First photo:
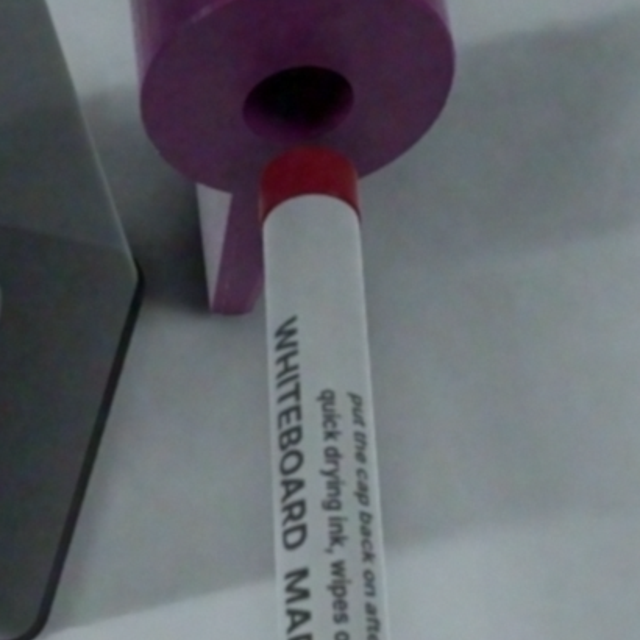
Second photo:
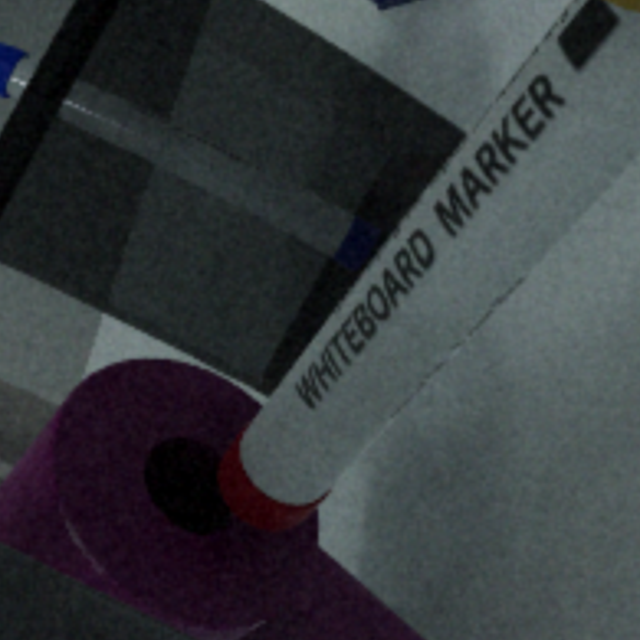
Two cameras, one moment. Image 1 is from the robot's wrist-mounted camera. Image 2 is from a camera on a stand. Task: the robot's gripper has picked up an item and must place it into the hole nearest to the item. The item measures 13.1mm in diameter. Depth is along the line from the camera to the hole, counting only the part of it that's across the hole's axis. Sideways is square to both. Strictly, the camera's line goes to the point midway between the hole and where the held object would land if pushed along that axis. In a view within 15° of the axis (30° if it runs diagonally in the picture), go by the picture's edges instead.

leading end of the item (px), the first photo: (308, 182)
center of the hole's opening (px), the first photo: (298, 106)
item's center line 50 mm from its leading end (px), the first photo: (327, 536)
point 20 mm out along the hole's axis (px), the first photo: (318, 253)
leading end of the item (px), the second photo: (265, 486)
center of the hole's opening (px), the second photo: (193, 484)
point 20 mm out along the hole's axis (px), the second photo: (276, 409)
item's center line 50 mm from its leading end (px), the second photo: (461, 252)
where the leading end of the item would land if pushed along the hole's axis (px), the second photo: (241, 505)
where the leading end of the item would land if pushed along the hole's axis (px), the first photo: (302, 142)
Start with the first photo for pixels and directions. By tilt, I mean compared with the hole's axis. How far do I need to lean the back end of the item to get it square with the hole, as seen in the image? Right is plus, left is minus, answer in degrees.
3.8°
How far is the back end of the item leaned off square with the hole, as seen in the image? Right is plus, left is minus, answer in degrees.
-3.8°
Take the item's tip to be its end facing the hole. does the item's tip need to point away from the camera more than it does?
no
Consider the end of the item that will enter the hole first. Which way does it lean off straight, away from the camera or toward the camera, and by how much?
Away from the camera, 9.7°
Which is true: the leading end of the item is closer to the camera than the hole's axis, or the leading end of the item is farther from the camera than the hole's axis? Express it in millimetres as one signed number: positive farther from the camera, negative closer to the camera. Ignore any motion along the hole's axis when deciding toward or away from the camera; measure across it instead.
7
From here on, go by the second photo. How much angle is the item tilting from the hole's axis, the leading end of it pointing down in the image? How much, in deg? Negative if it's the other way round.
6.2
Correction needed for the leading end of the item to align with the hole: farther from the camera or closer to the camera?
closer
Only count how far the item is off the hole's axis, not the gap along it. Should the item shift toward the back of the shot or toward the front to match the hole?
Toward the front
